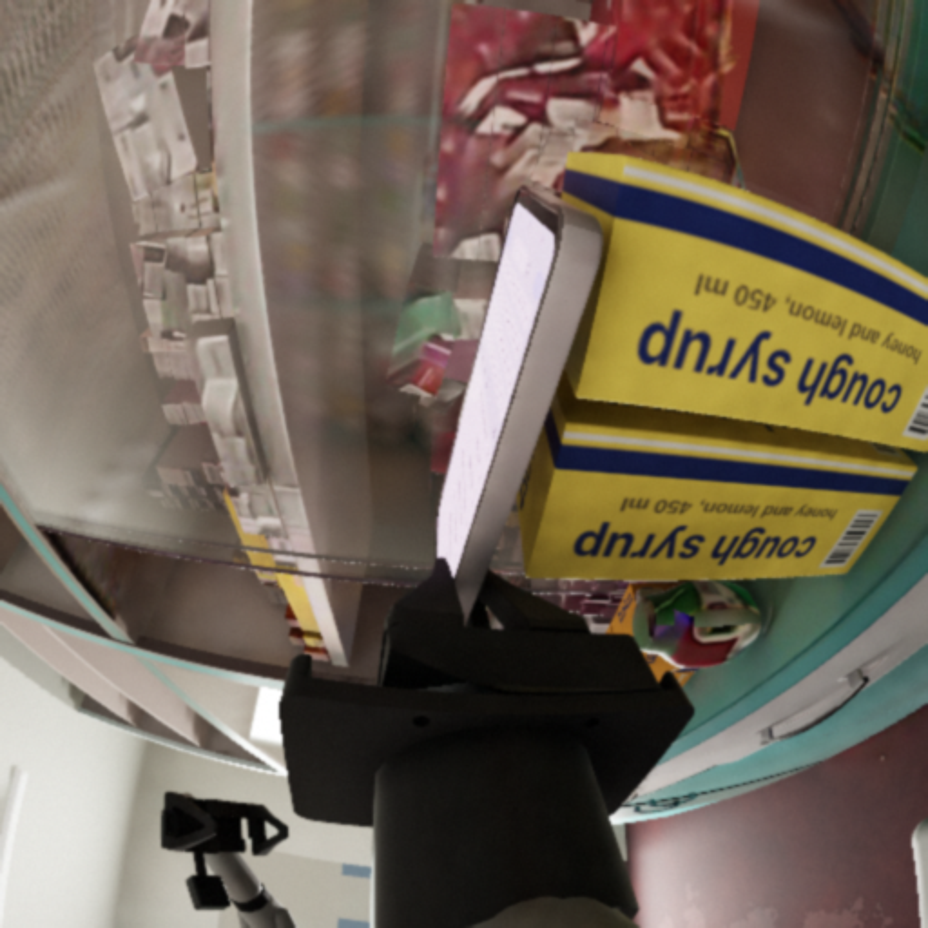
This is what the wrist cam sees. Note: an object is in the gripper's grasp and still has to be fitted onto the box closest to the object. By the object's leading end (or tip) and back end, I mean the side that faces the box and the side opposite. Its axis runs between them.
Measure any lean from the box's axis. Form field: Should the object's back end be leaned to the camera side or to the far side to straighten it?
The back end should be leaned 6° to the far side.
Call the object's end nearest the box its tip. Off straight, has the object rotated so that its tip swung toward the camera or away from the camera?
Away from the camera
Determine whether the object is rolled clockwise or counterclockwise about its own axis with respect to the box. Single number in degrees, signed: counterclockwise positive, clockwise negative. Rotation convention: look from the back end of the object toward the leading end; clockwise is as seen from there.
-2
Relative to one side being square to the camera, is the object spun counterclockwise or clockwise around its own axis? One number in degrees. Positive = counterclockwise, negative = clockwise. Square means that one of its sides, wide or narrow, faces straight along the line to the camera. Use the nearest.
-34
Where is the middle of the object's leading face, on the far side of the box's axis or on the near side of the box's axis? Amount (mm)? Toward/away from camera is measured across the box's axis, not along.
Unclear from this view: probably between 12.0 mm to the near side and 4.0 mm to the far side. A closer look or another angle would help.
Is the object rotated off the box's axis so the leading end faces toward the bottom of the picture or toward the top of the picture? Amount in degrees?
4° down
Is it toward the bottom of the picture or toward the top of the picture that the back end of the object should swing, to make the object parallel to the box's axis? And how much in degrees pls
4° down
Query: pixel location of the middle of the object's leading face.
[503, 434]
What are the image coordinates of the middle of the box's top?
[532, 449]
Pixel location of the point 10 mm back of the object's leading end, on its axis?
[476, 429]
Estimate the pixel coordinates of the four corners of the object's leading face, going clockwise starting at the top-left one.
[547, 190], [615, 227], [459, 645], [456, 517]
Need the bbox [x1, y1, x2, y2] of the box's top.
[512, 332, 566, 579]
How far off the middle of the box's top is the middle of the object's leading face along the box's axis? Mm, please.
12.6 mm
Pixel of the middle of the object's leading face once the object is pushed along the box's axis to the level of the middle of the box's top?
[537, 436]
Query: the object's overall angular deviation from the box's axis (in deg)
7
